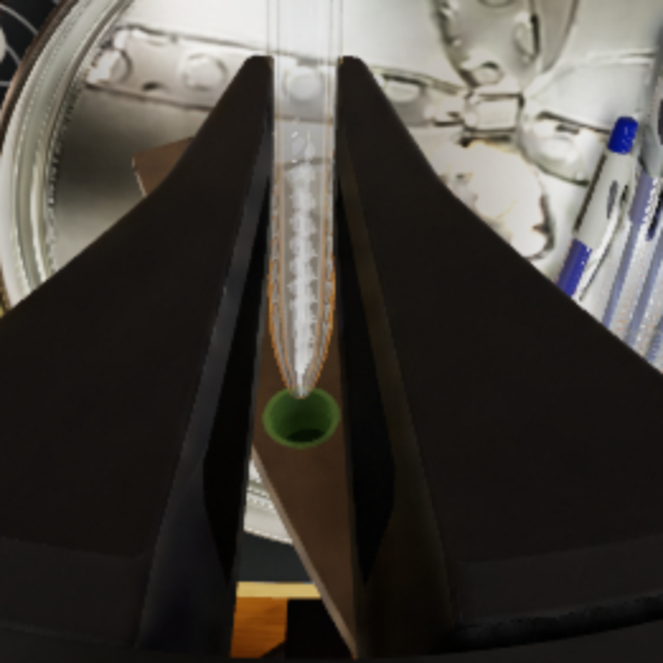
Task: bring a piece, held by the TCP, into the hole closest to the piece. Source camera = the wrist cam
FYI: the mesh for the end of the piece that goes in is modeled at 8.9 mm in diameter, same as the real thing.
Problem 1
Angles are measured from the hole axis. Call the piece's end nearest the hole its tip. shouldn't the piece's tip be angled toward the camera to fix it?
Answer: no

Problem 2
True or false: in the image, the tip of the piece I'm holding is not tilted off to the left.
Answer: False

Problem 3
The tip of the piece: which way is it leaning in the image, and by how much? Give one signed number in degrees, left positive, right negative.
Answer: 6°

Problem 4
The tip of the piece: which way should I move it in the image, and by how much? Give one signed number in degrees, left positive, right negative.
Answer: -6°

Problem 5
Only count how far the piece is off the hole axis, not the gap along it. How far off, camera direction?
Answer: 5 mm too far from the camera.

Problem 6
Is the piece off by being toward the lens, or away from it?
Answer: Away from the lens, 5 mm.
